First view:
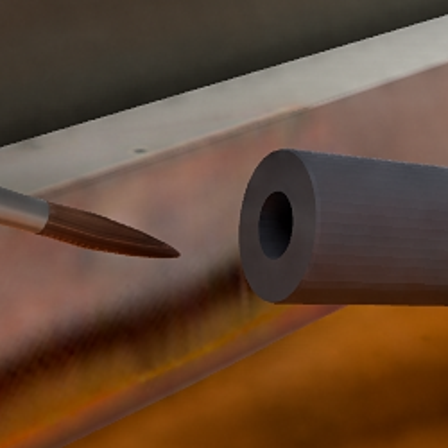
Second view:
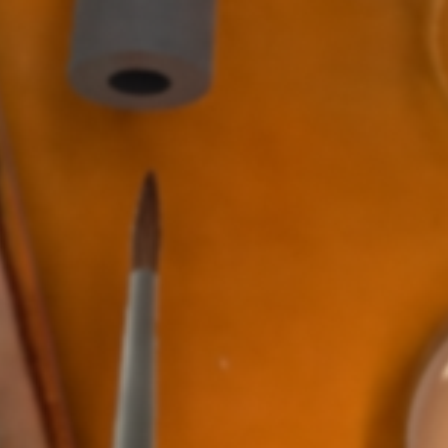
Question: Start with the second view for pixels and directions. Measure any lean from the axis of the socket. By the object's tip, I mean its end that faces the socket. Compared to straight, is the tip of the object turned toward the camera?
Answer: No
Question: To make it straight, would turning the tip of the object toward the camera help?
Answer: Yes
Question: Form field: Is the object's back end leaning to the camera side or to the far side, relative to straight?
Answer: The back end leans 13° to the camera side.
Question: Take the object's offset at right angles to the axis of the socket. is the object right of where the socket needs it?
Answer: yes
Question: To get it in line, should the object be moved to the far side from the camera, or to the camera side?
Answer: To the camera side, 3.6 mm.
